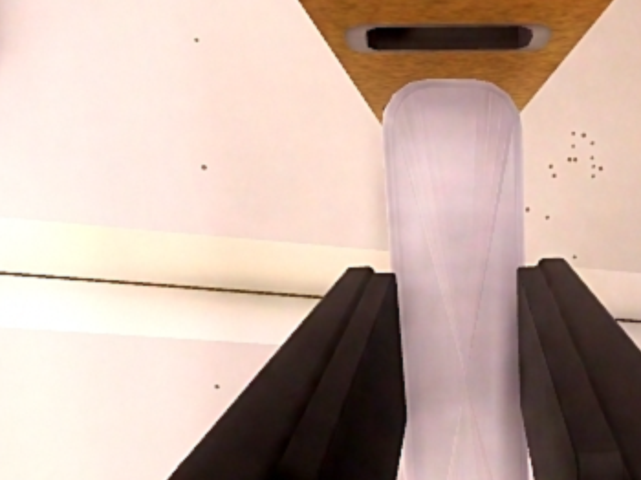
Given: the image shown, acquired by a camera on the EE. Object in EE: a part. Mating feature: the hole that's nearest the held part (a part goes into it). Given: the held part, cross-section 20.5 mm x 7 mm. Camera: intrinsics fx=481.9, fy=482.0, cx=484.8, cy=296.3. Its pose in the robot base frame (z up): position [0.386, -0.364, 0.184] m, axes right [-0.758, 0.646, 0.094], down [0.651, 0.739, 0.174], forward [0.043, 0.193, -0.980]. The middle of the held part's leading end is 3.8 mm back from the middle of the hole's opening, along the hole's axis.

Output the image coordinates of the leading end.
[450, 80]
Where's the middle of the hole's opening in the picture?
[449, 38]
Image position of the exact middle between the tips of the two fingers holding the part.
[460, 336]
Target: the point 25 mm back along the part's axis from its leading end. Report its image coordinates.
[458, 254]
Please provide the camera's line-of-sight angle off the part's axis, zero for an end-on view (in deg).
76 degrees
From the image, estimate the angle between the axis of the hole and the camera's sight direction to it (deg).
72 degrees
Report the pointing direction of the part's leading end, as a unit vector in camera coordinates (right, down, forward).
[-0.03, -0.98, -0.17]
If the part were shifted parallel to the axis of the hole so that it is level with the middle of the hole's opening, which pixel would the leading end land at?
[449, 51]
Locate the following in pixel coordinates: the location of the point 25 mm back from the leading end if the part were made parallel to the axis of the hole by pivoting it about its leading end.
[459, 254]
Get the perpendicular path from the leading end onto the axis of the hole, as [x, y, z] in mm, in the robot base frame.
[0.1, -0.1, 5.1]
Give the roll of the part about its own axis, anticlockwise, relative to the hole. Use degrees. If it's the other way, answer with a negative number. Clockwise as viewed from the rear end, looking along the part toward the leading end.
-3
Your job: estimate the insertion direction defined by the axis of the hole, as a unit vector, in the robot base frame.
[-0.62, -0.79, 0.00]
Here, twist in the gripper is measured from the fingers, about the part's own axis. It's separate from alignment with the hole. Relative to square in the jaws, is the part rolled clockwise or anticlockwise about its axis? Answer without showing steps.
clockwise
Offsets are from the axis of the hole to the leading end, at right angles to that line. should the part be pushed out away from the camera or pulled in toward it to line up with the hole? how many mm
pulled in toward the camera, 5 mm
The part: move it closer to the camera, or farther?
Closer
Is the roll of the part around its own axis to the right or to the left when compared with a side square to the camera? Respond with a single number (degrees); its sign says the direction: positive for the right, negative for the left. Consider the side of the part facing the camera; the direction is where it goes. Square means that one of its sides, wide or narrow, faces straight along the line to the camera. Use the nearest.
5
